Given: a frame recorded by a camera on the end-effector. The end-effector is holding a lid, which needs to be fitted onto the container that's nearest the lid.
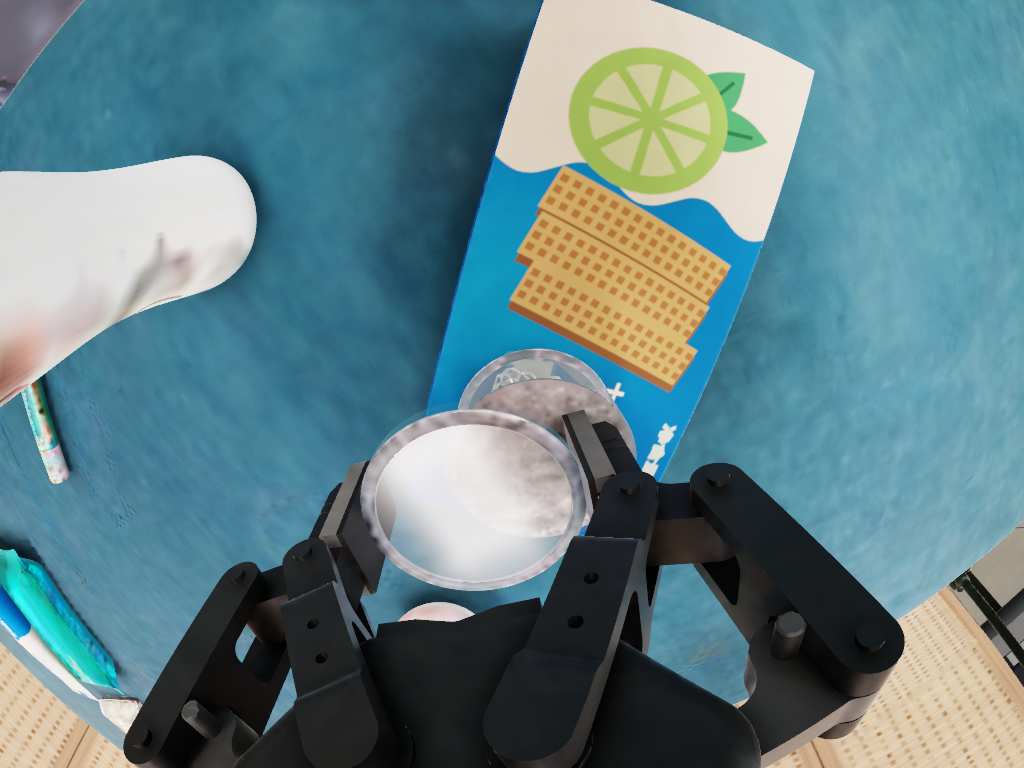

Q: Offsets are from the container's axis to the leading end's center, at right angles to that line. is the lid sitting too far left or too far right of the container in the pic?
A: too far left
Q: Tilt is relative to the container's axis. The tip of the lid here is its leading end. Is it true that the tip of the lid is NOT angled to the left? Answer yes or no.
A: no
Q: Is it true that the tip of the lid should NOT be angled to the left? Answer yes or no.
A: yes
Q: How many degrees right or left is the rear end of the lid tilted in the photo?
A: 3° right.
